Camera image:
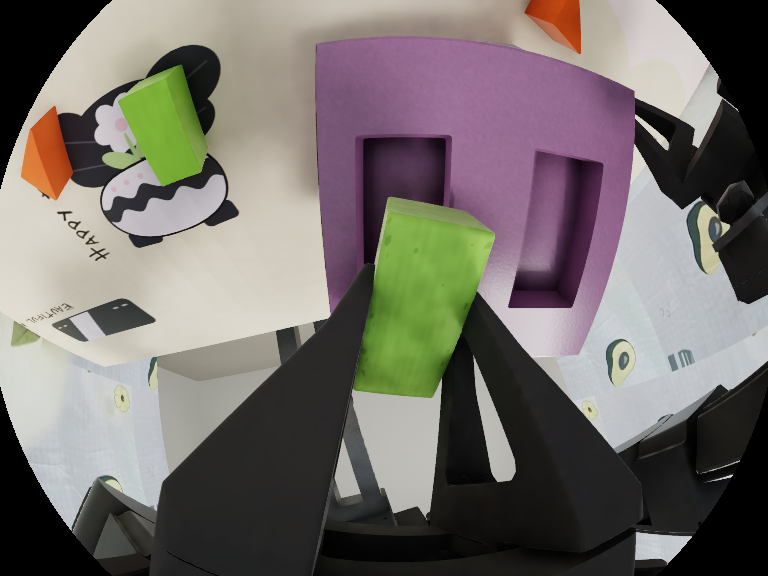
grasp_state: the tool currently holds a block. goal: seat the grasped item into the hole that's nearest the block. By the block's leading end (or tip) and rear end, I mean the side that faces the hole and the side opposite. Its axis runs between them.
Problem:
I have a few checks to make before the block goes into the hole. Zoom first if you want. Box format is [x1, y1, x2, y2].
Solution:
[190, 20, 650, 480]
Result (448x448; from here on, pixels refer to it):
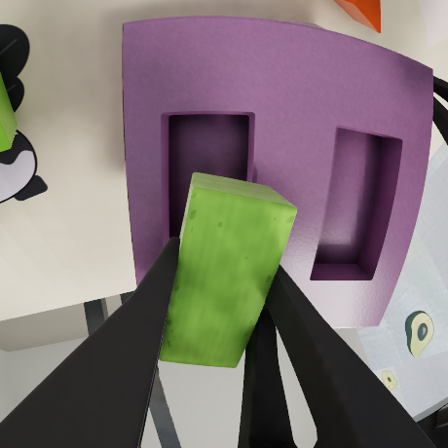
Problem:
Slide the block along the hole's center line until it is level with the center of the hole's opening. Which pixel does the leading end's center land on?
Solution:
(212, 248)
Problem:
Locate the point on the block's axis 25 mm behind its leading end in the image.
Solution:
(218, 294)
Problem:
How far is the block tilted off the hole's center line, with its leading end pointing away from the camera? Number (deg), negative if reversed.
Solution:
0
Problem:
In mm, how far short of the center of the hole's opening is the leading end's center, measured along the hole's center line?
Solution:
Can't tell exactly from nearly end-on: probably 0 to 10 mm. A look from the side would settle it.
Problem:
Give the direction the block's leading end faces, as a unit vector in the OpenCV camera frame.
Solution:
[0.01, -0.46, 0.89]
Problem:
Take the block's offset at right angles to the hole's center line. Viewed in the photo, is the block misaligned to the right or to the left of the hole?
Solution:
Right
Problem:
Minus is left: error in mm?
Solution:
4.1 mm
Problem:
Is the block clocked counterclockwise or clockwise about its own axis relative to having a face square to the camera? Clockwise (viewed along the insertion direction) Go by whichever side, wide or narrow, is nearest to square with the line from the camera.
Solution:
clockwise
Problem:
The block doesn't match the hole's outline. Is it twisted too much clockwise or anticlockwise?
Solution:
clockwise
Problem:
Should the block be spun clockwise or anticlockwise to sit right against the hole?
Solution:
anticlockwise
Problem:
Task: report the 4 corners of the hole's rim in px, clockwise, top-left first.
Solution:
(157, 111), (255, 112), (243, 278), (164, 275)
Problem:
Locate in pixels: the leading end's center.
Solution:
(212, 256)
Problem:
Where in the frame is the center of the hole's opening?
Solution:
(205, 200)
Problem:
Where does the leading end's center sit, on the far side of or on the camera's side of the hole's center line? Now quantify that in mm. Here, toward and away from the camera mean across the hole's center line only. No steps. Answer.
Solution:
far side, 19.6 mm
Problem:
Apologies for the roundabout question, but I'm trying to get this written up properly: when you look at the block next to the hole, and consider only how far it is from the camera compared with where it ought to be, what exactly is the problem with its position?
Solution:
It's too far from the camera
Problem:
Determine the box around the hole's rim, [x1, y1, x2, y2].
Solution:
[157, 111, 255, 278]
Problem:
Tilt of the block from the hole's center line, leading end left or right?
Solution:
left
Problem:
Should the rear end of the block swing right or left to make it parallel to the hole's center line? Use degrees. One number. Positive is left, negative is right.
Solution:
4
